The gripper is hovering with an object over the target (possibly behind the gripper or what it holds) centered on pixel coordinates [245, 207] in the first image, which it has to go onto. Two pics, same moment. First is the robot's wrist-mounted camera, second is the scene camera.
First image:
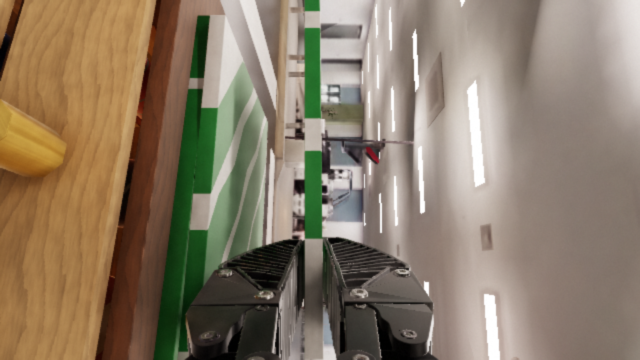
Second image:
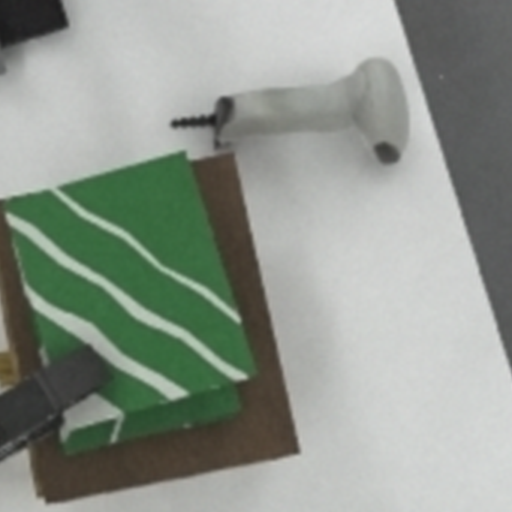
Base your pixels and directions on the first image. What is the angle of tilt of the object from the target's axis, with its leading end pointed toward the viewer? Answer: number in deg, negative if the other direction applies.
1

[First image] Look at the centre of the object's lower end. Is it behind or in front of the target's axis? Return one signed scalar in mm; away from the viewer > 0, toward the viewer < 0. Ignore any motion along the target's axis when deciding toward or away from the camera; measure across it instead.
8

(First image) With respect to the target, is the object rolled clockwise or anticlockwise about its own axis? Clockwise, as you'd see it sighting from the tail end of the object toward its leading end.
anticlockwise

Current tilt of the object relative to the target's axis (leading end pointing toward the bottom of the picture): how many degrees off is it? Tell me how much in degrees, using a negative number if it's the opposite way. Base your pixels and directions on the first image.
1

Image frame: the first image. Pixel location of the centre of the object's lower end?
(308, 187)

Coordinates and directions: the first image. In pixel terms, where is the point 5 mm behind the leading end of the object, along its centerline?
(317, 187)

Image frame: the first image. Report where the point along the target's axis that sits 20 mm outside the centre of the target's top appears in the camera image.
(281, 208)

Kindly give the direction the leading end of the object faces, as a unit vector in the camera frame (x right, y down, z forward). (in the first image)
[-1.00, 0.01, 0.00]

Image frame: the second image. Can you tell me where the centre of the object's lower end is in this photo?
(128, 289)

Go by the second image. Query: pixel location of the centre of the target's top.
(125, 323)

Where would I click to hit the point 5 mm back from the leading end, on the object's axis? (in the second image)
(128, 287)

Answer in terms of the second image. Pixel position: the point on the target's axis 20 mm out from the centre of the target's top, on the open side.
(124, 316)

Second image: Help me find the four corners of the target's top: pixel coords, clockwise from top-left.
(11, 239), (184, 196), (242, 409), (64, 455)

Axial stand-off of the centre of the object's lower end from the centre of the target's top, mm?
34 mm

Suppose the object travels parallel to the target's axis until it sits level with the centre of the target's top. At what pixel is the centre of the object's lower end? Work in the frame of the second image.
(128, 303)

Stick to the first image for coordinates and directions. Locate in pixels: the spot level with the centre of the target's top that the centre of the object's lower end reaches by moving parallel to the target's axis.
(248, 186)
